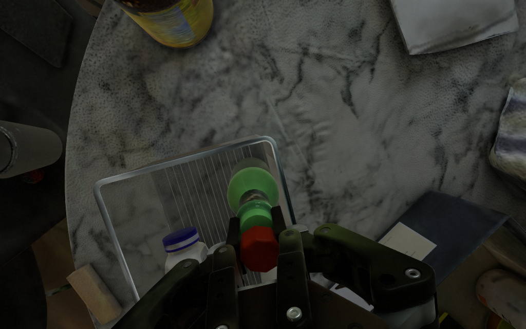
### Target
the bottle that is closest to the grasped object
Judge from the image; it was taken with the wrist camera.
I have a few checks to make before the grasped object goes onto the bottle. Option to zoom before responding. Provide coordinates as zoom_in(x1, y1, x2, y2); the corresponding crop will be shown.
zoom_in(210, 200, 310, 300)
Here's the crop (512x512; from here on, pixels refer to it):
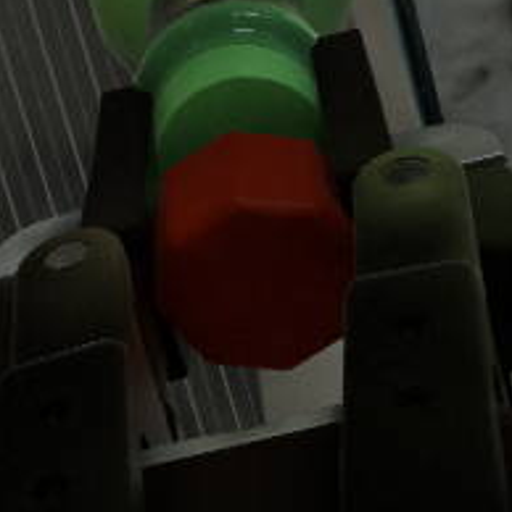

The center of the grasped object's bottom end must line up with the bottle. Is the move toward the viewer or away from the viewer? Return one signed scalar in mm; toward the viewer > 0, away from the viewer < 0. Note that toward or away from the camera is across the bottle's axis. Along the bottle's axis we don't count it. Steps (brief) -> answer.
Leading end at [254, 217], bottle at [246, 162]
Gap along the axis ≈ 6.4 mm
Pushed straight on, it lands at [251, 195]
Its miss has a component of 33.8 px away from the viewer
Scale that way ≈ 7.77 px/mm
Offset = 33.8 / 7.77 = 4.4 mm
=> 4.4

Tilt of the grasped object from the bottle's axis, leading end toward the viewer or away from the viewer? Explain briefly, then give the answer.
If it were straight, the grasped object would be seen about 24° from end-on
It's seen about 36° from end-on
Its tail end leans 36 - 24 = 12° away from the viewer, so its leading end points toward the viewer
=> Toward

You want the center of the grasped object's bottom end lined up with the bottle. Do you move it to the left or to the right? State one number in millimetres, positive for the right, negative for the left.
-0.1
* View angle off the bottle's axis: 22°
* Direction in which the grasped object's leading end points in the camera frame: [-0.08, -0.35, 0.93]
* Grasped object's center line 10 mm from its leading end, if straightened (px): [259, 255]
